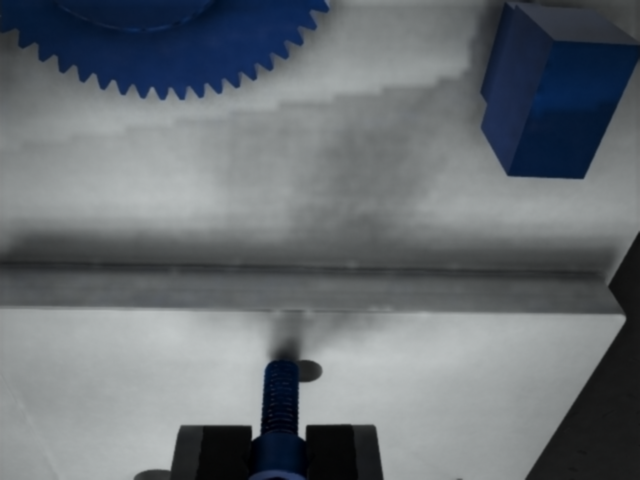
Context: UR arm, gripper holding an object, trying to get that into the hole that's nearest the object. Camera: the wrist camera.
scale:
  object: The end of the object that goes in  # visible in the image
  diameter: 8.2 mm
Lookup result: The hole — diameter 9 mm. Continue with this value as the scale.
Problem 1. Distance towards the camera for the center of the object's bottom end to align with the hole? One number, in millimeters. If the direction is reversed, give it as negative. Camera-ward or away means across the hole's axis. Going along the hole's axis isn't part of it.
-4.5

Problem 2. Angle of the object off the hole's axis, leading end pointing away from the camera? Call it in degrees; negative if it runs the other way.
1
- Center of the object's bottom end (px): (281, 368)
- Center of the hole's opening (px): (304, 371)
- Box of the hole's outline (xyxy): [286, 360, 322, 382]
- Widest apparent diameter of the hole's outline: 35 px
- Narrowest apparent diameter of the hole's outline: 22 px
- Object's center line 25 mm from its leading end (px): (277, 469)
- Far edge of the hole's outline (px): (304, 382)
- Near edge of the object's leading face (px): (281, 357)
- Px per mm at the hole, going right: 4.0
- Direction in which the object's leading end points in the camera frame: [-0.02, -0.63, 0.77]
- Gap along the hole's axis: 2.4 mm
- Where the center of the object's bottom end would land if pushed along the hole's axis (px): (282, 360)
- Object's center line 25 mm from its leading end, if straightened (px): (278, 470)
